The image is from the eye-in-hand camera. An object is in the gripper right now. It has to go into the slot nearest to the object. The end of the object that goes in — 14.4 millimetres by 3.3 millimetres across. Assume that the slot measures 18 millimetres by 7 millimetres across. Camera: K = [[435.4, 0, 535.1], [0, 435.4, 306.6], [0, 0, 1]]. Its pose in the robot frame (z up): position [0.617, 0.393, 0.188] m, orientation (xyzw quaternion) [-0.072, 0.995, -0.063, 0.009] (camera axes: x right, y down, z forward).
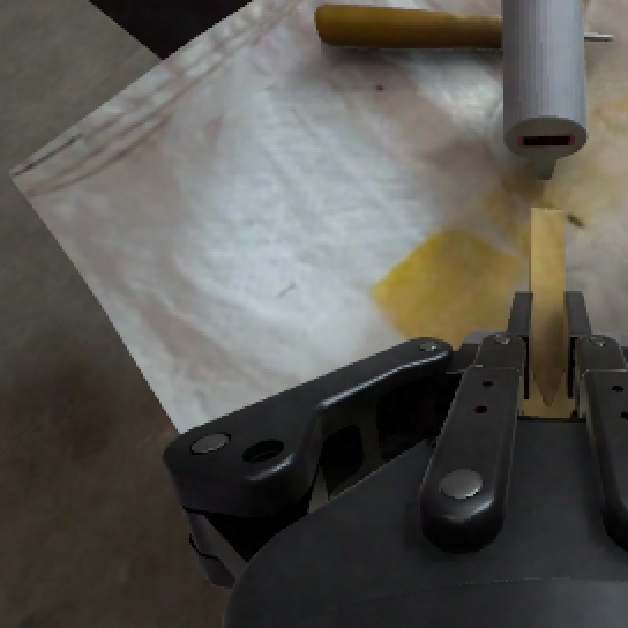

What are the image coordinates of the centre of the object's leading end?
(546, 209)
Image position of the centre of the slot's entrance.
(545, 141)
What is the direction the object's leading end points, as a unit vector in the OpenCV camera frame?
[-0.01, -0.99, 0.15]
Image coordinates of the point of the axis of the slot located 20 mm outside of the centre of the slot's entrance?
(547, 192)
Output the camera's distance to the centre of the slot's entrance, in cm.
17.3 cm
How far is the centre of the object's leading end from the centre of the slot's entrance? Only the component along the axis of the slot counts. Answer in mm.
23.0 mm
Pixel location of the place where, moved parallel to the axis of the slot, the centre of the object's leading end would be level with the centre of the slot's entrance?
(544, 153)
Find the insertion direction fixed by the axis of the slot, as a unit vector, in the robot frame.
[0.17, -0.99, 0.00]
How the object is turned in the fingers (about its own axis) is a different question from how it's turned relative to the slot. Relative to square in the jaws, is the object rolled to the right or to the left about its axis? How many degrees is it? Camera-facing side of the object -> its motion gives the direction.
Hard to tell from this view: somewhere between 9° right and 37° right. A closer look or another angle would help.
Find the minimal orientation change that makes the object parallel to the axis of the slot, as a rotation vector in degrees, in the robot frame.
[-1, 0, 1]
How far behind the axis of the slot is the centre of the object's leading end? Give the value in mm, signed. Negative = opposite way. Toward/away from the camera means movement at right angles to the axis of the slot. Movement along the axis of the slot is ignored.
9.4
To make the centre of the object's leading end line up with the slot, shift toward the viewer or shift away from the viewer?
toward
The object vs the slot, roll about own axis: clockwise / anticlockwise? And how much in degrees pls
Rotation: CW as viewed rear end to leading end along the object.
Hard to tell from this view: probably between 37° clockwise and 9° clockwise. I'd look again from closer, or from another side.
